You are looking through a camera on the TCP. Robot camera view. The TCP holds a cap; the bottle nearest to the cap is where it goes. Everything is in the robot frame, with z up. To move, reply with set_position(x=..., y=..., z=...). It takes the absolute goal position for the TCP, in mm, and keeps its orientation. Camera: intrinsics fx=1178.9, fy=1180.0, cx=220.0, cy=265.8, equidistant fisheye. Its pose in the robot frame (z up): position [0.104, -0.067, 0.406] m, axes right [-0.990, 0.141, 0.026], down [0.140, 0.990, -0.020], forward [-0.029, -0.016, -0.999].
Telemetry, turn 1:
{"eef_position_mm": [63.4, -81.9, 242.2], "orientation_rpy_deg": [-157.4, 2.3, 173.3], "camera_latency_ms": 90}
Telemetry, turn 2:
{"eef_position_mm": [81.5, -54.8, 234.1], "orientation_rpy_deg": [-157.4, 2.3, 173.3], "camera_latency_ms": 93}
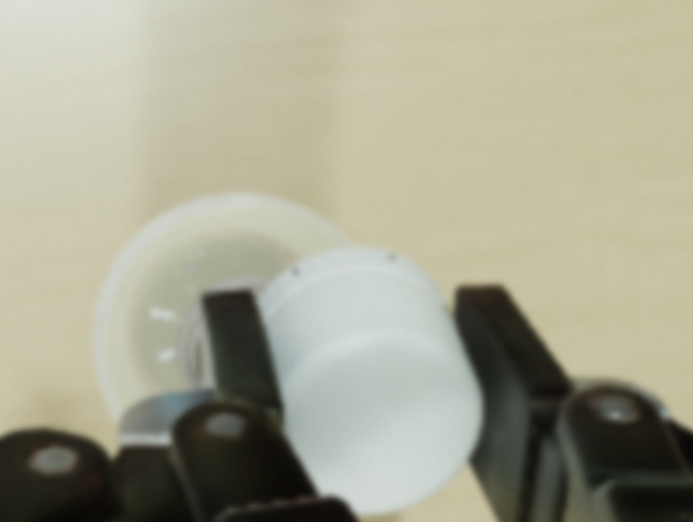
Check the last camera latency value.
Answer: 93 ms

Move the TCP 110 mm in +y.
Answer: set_position(x=81.5, y=55.2, z=234.1)

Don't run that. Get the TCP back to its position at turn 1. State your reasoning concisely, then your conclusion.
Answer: Now at [81.5, -54.8, 234.1]
Move by [-18.1, -27.1, 8.1]
x: 81.5 - 18.1 = 63.4
y: -54.8 - 27.1 = -81.9
z: 234.1 + 8.1 = 242.2
Final answer: set_position(x=63.4, y=-81.9, z=242.2)
